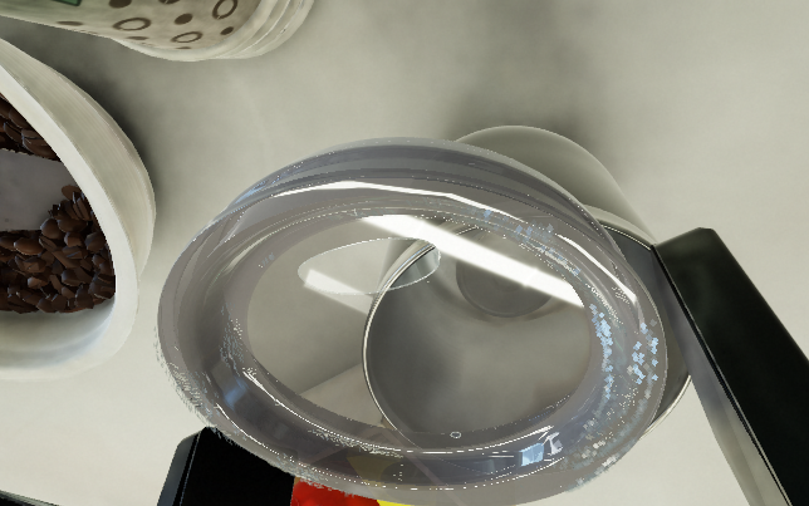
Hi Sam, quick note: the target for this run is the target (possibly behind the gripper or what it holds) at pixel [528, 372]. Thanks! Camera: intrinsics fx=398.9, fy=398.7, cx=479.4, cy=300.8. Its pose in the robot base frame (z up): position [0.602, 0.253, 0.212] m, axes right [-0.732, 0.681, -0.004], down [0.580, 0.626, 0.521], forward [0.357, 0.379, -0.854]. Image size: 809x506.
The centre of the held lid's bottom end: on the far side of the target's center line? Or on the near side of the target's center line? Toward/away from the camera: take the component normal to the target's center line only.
near side

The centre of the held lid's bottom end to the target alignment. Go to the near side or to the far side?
far side

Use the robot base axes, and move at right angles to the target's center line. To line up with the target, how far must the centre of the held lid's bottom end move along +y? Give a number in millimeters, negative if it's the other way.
28.7

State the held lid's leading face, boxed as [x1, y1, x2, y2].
[218, 133, 625, 435]

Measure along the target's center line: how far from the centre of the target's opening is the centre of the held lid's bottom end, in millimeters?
10.5 mm

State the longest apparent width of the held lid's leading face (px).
409 px

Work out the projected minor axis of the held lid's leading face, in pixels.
299 px

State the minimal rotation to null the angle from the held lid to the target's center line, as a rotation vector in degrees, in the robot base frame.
[7, -6, 0]

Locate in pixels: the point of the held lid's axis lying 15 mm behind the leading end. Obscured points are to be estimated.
(418, 399)

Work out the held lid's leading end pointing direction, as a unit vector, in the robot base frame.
[-0.11, -0.13, -0.99]

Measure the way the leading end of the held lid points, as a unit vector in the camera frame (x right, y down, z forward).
[-0.01, -0.65, 0.76]

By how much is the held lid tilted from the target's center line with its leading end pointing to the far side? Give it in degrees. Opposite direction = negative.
-9.5

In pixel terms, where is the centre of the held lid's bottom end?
(426, 333)

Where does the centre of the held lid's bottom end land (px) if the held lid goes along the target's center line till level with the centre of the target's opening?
(432, 304)
